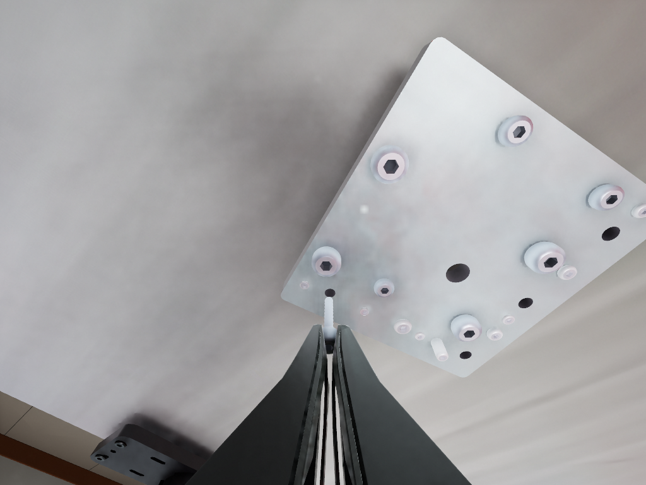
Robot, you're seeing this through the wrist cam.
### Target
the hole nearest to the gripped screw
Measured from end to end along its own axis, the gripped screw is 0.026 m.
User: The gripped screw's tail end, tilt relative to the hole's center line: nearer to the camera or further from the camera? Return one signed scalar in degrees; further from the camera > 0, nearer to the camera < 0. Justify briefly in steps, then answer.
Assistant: If it were straight, the gripped screw would be seen about 40° from end-on
It's seen about 40° from end-on
Its tail end leans 40 - 40 = 0°
Answer: 0
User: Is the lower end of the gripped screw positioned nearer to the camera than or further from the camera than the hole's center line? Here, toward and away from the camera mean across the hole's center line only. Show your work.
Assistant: Leading end at (328, 299), hole at (330, 293)
Gap along the axis ≈ 7.1 mm
Pushed straight in, it lands at (329, 289)
Its miss has a component of 3.6 px nearer to the camera
Scale that way ≈ 1.73 px/mm
Offset = 3.6 / 1.73 = 2.1 mm
Answer: Nearer
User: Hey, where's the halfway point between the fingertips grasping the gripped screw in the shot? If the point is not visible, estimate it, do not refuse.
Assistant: (328, 340)
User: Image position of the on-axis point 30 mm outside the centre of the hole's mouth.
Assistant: (328, 345)
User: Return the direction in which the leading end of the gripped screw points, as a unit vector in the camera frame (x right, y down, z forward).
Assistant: [0.03, -0.47, 0.88]
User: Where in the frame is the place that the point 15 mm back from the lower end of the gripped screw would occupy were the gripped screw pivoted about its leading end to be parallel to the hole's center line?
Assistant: (327, 325)
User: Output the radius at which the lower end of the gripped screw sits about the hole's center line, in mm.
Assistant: 2.1
